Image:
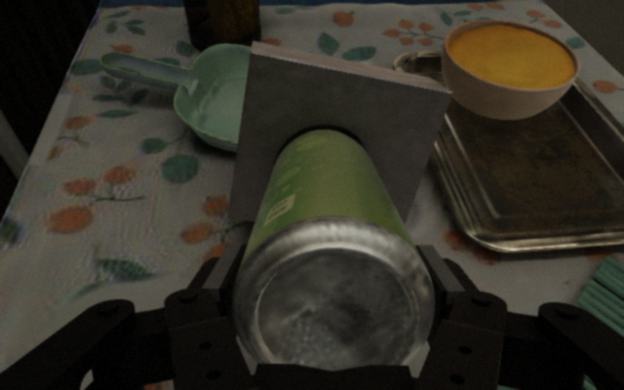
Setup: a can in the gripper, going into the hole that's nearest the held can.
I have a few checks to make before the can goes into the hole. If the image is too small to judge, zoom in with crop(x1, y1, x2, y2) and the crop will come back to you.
crop(130, 20, 500, 390)
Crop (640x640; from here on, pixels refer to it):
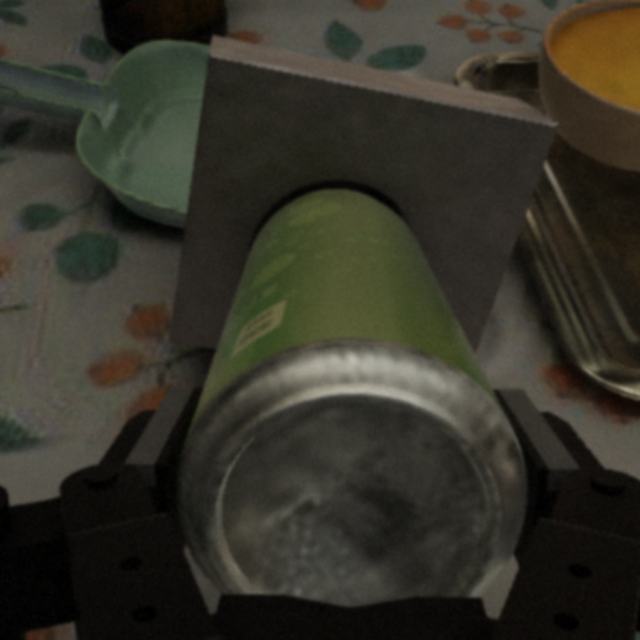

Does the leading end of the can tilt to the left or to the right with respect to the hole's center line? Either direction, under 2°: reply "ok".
right

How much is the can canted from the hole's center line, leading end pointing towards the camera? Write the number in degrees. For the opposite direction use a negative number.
-11

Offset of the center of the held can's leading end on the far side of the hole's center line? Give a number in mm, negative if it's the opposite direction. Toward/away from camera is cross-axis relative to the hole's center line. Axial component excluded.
0
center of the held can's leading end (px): (334, 269)
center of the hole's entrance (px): (333, 262)
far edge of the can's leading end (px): (354, 341)
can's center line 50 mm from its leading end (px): (336, 318)
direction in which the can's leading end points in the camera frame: [0.02, -0.32, 0.95]
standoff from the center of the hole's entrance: 6 mm
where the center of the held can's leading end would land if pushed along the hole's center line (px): (332, 262)
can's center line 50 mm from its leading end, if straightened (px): (356, 344)
